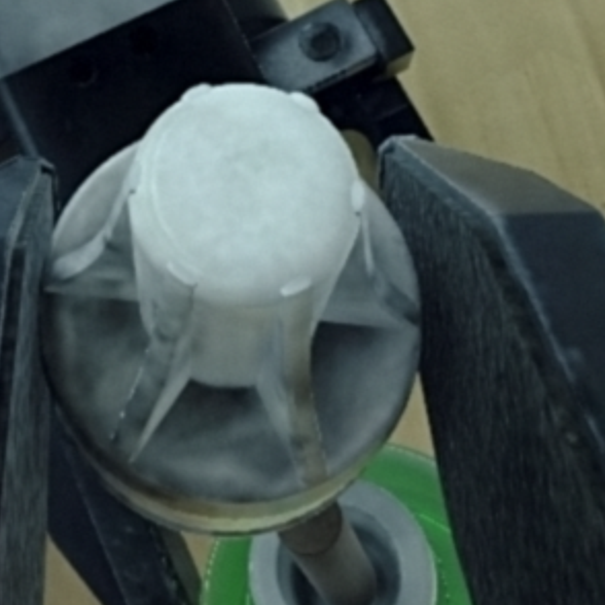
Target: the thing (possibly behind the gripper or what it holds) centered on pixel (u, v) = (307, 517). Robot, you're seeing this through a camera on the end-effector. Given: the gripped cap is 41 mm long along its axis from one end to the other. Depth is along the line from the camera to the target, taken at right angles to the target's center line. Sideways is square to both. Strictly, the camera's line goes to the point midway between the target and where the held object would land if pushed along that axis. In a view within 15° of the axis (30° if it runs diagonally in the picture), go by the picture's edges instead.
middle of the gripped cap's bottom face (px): (219, 349)
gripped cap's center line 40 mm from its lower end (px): (244, 188)
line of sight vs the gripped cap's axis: 11.7°
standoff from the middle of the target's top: 34.3 mm
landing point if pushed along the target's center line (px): (288, 471)

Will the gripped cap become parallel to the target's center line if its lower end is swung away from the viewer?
no

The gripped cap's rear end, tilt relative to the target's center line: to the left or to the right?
right

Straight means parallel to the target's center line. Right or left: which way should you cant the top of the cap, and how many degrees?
Left, 7.3 degrees

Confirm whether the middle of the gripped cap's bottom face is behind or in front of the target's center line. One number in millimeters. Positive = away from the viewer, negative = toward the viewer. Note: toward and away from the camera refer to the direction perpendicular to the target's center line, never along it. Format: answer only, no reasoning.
4.8

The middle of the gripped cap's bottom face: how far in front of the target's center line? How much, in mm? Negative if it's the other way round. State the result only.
-4.8
